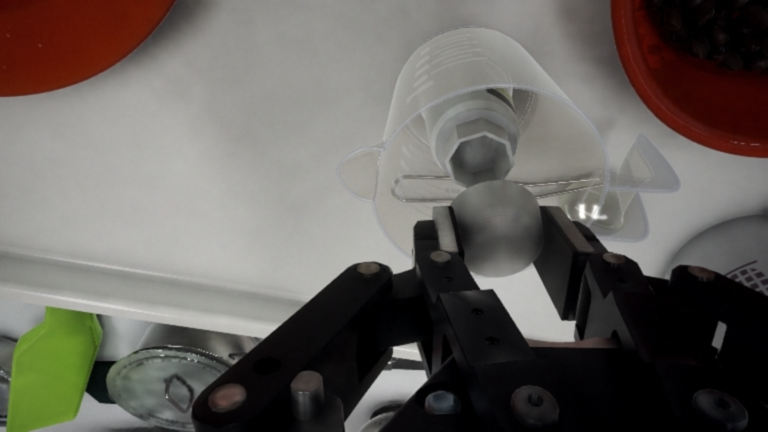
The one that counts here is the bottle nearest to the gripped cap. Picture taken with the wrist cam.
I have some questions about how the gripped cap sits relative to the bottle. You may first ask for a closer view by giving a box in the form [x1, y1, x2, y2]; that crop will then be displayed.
[390, 80, 570, 260]
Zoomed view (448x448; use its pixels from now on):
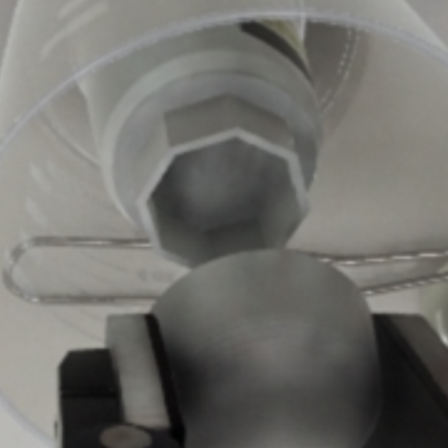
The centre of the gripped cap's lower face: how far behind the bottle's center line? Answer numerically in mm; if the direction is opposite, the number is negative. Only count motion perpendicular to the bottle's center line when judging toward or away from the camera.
7
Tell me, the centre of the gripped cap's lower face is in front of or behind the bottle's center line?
behind
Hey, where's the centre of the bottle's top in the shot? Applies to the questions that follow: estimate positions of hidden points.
(223, 205)
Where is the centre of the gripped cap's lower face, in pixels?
(254, 347)
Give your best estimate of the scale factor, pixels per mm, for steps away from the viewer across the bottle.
5.6
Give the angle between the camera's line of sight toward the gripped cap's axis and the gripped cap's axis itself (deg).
39
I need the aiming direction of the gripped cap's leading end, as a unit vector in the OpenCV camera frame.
[0.03, -0.61, 0.79]
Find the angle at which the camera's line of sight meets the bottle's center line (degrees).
33
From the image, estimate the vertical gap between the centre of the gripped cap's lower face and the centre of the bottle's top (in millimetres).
26
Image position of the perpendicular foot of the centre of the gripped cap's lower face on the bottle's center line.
(246, 308)
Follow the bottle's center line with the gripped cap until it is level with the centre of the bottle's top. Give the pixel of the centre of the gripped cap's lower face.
(230, 242)
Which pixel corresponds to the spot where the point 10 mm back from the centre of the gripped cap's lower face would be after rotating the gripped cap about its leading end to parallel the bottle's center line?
(265, 394)
